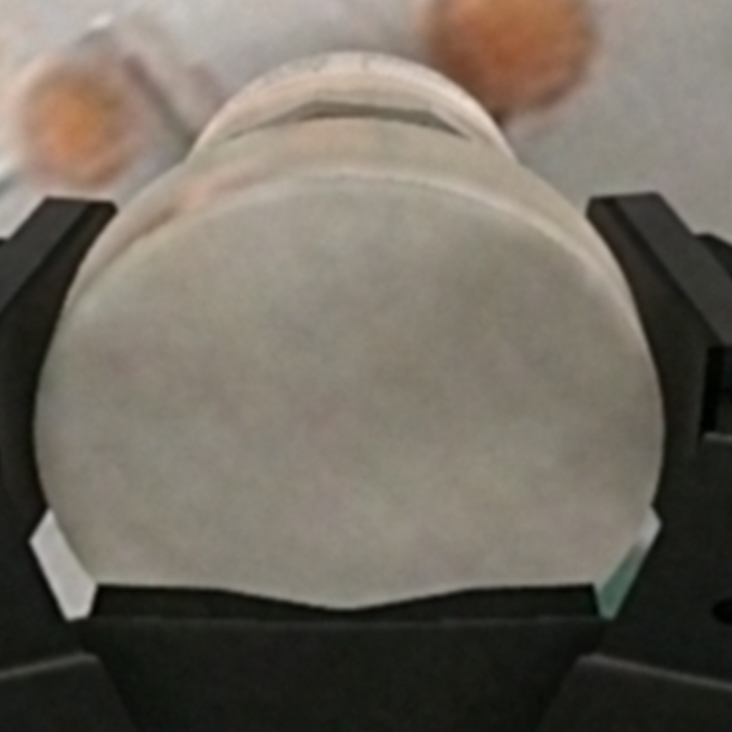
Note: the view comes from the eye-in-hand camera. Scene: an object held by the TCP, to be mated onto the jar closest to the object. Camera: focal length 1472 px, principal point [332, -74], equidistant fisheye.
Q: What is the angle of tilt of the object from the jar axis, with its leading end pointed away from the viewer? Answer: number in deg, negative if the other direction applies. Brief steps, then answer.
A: If it were straight, the object would be seen about 19° from end-on
It's seen about 30° from end-on
Its back end leans 30 - 19 = 11° away from the viewer, so its leading end points toward the viewer
Answer: -11

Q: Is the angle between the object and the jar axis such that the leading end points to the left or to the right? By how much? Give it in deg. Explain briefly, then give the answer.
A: Leading end at [349, 393]
10 mm back along its center line: [348, 449]
If it were straight, that would be at [349, 430]
The difference has a component of 0.1 px to the left
At about 11.57 px/mm, that's 0.1 / 11.57 = 0.0 mm
Its back end leans asin(0.0 / 10) = 0° that way
Answer: 0°

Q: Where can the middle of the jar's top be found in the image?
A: [350, 314]

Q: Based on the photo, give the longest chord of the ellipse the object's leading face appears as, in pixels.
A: 586

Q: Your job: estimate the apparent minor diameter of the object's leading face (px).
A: 500

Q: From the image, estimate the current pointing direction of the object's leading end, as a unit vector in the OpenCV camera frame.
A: [0.02, -0.21, 0.98]

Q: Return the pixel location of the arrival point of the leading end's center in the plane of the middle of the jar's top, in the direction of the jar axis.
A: [351, 313]
